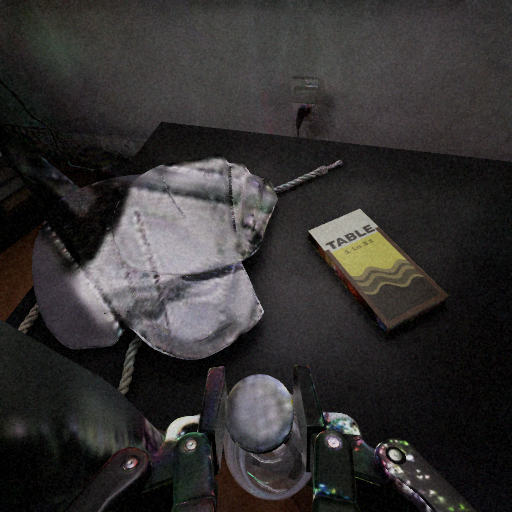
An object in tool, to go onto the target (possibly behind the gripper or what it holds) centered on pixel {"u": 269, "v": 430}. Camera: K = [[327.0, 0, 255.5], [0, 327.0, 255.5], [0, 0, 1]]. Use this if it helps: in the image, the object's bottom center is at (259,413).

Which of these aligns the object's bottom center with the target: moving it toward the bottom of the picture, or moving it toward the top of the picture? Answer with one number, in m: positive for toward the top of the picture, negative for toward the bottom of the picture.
0.0001

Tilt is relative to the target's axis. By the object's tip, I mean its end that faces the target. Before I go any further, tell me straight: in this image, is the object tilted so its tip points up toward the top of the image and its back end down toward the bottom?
Yes

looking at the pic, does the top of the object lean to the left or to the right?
right

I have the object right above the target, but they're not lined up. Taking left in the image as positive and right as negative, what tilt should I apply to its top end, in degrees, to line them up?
3°

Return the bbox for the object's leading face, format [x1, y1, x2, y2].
[225, 377, 293, 453]

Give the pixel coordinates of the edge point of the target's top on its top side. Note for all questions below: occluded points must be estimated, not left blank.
(269,395)

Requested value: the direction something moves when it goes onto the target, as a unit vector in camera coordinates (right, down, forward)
[0.08, 0.61, 0.79]

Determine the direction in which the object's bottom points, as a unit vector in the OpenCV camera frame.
[0.02, 0.49, 0.87]

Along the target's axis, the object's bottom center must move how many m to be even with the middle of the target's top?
Can't tell exactly when looking along the axis: roughly 0.0230 to 0.0450 m. A look from the side would settle it.

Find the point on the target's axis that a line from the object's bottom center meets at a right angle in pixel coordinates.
(266,413)

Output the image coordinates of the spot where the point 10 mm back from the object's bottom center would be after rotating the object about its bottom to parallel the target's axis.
(257,408)

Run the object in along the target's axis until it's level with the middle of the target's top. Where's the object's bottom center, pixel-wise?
(264,430)
